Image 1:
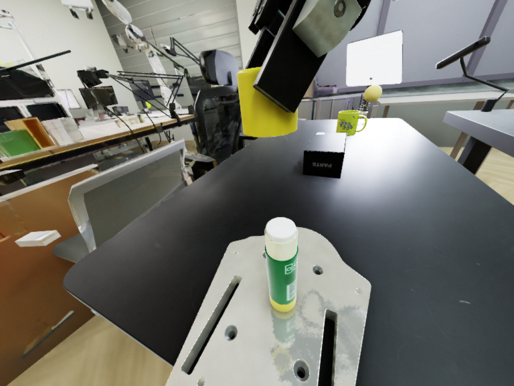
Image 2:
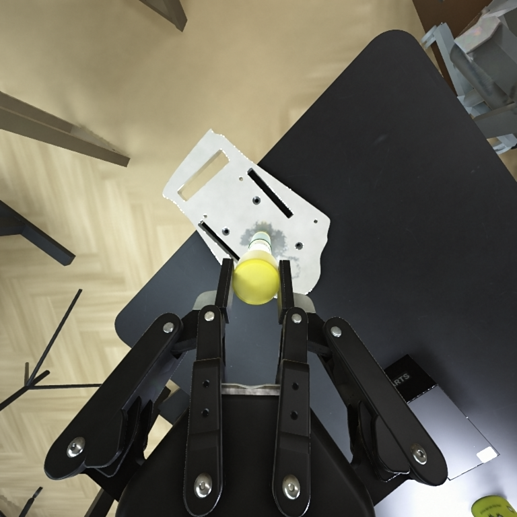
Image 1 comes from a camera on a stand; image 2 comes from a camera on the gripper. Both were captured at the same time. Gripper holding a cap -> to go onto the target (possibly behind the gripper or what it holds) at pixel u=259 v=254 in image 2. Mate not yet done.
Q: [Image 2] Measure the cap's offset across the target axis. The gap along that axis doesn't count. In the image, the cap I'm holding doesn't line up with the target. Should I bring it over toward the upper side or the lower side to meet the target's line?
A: lower
